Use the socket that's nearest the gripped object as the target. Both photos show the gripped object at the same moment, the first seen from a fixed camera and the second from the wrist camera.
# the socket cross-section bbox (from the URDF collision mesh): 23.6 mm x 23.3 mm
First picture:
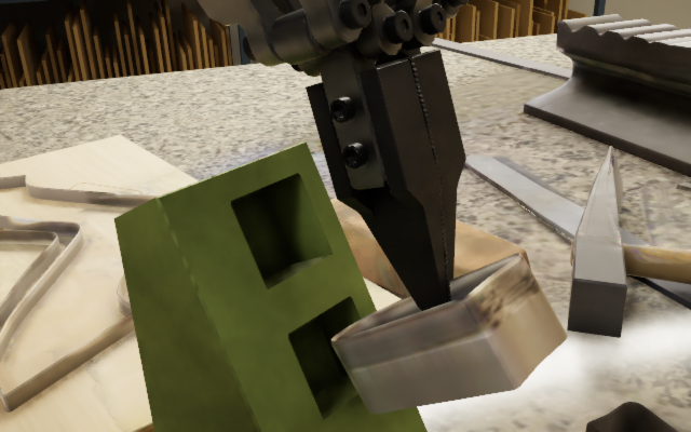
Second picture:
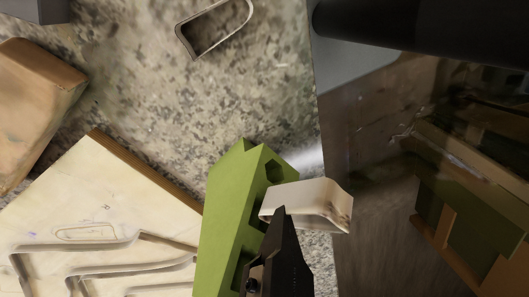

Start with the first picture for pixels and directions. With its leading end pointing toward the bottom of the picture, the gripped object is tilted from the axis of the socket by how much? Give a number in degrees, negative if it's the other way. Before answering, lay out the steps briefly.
Leading end at (358, 365)
50 mm back along its center line: (502, 319)
If it were straight, that would be at (516, 355)
The difference has a component of 36.3 px toward the top of the picture
At about 4.98 px/mm, that's 36.3 / 4.98 = 7.3 mm
Its rear end leans asin(7.3 / 50) = 8° that way, so its leading end points toward the bottom of the picture
Answer: 8

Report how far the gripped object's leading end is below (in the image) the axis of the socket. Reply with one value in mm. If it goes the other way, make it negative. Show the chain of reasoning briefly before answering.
Leading end at (358, 365), socket at (337, 355)
Gap along the axis ≈ 2.8 mm
Pushed straight in, it lands at (351, 365)
Its miss has a component of 11.4 px toward the bottom of the picture
Scale that way ≈ 3.95 px/mm
Offset = 11.4 / 3.95 = 2.9 mm
Answer: 2.9

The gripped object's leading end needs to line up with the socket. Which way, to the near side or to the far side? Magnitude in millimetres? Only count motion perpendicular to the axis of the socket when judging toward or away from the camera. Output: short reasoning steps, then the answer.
The first picture: leading end at (358, 365), socket at (337, 355)
The second picture: leading end at (266, 206), socket at (264, 214)
Let g be the gap along the axis, d the offset away from the first picture's camera, and s the offset downward in the first picture
s ≈ 2.9 mm
In the first picture it looks 5.0 mm out along the axis: 0.63 g + 0.78 d - 0.01 s = 5.0
In the second picture it looks 2.0 mm out along the axis: 0.7 g - 0.4 d + 0.59 s = 2.0
Solving: g = 2.8 mm, d = 4.2 mm
Answer: 4.2 mm to the near side

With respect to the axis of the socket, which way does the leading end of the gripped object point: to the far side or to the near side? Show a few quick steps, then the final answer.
If it were straight, the gripped object would be seen about 40° from end-on
It's seen about 38° from end-on
Its rear end leans 40 - 38 = 2° to the near side, so its leading end points to the far side
Answer: Far side

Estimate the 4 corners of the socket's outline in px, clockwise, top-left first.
(286, 334), (350, 295), (384, 374), (323, 420)

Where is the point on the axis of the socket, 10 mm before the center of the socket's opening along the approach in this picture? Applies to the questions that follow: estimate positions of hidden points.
(363, 353)

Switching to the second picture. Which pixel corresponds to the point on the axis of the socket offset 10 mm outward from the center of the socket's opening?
(275, 212)

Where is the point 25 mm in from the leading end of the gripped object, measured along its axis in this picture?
(293, 206)

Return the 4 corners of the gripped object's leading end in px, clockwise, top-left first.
(266, 190), (275, 196), (266, 223), (256, 217)

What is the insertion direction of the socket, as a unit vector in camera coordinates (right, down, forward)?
[-0.69, 0.32, 0.65]

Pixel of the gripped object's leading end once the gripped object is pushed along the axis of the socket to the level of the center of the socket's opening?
(263, 207)
